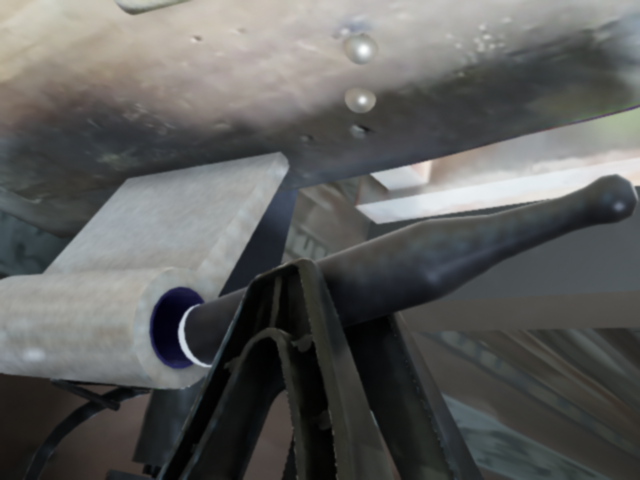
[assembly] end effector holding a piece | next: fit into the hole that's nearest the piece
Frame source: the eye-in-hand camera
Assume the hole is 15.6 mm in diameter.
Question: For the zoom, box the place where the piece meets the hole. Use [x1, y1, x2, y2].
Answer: [70, 130, 420, 480]
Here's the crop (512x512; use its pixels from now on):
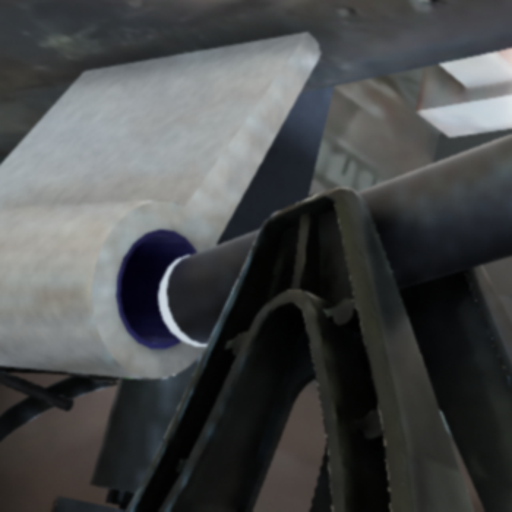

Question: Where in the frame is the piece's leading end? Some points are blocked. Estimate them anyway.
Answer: [186, 304]

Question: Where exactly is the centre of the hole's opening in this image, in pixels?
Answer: [162, 289]

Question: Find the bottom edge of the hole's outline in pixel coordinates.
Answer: [160, 344]

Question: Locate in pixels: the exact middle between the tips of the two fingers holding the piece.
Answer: [374, 231]

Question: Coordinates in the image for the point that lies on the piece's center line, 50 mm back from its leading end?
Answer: [473, 208]

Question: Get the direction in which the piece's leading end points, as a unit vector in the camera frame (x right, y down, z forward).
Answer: [-0.75, 0.30, 0.58]

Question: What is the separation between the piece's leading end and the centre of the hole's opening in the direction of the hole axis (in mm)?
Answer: 4.4 mm

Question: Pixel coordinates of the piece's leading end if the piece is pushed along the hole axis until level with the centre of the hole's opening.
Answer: [164, 303]

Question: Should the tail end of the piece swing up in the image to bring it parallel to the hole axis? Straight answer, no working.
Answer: No

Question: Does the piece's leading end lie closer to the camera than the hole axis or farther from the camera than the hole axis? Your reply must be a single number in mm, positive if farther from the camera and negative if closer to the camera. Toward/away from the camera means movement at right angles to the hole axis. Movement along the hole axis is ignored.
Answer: 0.6

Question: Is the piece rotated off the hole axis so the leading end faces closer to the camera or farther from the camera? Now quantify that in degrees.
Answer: Farther, 4 deg

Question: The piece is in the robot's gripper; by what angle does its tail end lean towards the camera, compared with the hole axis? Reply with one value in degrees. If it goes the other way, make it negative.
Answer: 4
